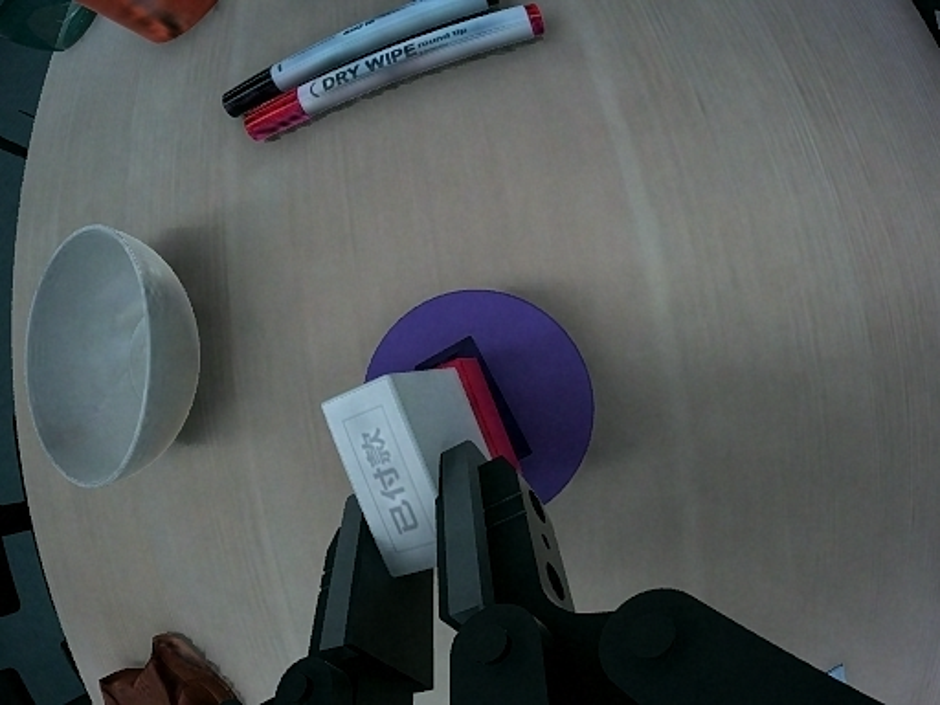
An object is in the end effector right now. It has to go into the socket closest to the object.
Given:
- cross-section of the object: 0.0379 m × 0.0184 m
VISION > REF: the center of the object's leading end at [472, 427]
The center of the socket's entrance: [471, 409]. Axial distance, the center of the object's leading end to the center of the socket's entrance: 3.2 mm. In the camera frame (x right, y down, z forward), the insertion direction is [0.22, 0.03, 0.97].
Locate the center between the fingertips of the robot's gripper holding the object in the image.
[434, 521]
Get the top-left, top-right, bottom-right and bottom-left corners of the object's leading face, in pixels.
[421, 379], [476, 356], [523, 474], [467, 494]
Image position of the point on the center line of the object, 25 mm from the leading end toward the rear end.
[450, 441]
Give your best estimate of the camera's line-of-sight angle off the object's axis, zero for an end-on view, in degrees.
15
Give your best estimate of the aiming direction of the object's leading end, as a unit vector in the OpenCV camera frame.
[0.22, 0.00, 0.98]
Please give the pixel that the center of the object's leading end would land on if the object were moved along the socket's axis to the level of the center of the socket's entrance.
[474, 425]
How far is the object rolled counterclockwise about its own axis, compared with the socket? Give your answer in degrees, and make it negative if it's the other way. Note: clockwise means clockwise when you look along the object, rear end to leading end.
-6
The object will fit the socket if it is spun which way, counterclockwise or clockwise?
counterclockwise
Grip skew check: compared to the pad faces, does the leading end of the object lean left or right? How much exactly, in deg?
1 degree left
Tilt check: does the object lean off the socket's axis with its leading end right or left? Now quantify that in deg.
0 degrees
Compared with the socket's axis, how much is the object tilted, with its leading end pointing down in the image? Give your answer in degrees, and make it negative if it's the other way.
-2
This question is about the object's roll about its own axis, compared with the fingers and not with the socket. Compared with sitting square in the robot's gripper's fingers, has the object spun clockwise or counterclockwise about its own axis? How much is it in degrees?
5 degrees clockwise
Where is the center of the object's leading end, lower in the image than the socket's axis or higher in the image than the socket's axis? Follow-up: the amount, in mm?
5 mm lower
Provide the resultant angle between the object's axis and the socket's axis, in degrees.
2
